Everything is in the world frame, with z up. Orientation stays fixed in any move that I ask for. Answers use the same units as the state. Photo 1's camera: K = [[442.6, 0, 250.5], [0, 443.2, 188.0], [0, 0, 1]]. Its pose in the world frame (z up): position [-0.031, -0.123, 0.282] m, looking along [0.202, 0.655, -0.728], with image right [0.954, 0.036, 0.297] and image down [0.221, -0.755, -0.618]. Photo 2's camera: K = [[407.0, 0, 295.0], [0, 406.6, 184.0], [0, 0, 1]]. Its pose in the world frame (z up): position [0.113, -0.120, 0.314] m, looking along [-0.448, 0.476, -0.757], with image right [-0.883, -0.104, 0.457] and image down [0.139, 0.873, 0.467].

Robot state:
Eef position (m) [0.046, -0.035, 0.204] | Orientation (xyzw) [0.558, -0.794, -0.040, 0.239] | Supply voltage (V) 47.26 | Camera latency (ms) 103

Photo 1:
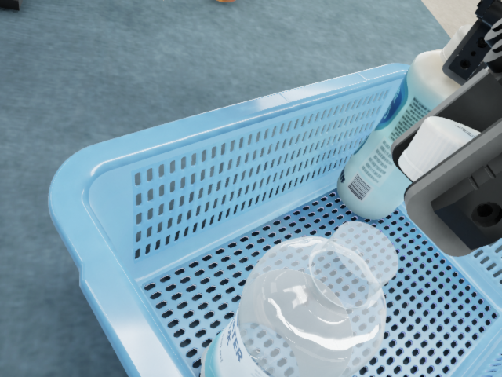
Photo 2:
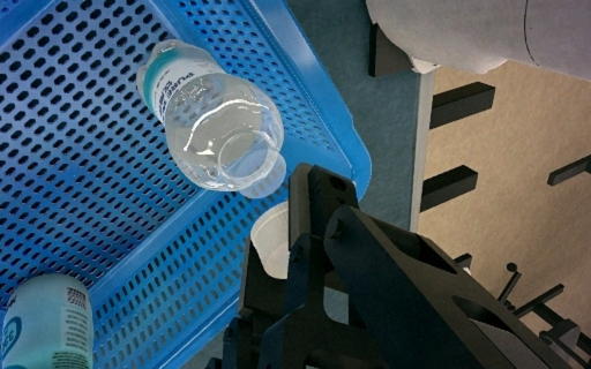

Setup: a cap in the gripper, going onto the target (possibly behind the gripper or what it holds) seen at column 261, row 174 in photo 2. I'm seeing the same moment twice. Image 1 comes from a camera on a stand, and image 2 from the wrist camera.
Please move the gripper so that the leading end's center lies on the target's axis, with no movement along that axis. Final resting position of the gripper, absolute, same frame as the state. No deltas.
[0.041, -0.035, 0.204]
